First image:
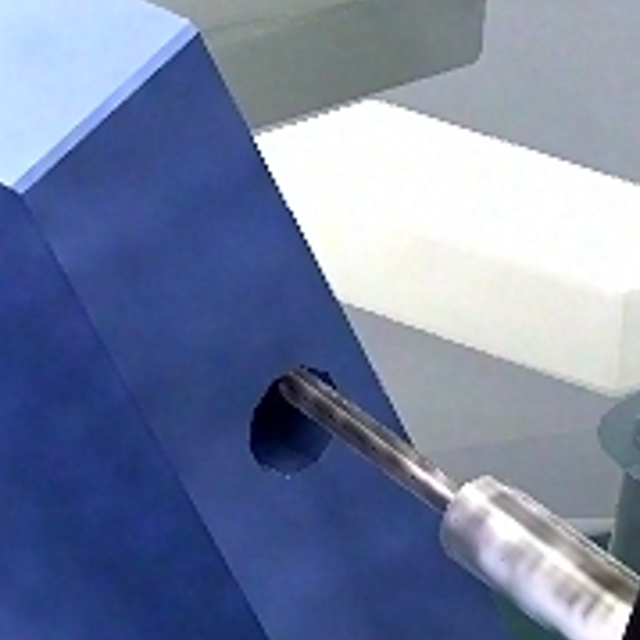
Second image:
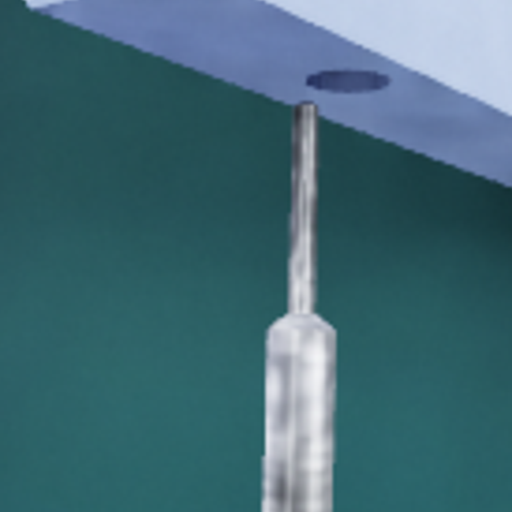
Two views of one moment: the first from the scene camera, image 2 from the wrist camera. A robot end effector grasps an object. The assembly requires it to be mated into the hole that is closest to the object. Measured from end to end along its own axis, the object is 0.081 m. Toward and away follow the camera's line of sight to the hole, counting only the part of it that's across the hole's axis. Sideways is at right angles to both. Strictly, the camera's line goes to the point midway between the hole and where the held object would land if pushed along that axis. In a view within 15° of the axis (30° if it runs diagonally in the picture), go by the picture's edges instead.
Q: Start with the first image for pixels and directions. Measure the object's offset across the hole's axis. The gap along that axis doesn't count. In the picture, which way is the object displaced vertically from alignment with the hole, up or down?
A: Up

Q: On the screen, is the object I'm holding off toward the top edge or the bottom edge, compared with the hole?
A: top

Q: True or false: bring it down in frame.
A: True

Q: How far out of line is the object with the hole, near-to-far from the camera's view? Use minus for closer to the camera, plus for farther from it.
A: -5.4 mm

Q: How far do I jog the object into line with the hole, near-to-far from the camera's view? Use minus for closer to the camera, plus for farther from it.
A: +5.4 mm

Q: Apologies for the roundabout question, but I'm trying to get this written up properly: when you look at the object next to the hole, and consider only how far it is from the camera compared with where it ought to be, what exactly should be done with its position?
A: Move it farther from the camera

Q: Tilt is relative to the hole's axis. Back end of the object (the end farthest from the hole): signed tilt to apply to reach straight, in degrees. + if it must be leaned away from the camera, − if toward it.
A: -3°

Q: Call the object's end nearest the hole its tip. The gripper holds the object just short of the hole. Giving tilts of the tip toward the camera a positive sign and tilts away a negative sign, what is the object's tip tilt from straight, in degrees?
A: +3°

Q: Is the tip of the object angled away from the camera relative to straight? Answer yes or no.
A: no

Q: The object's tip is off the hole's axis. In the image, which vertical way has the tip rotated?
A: Up

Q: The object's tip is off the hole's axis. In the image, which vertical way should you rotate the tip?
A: Down
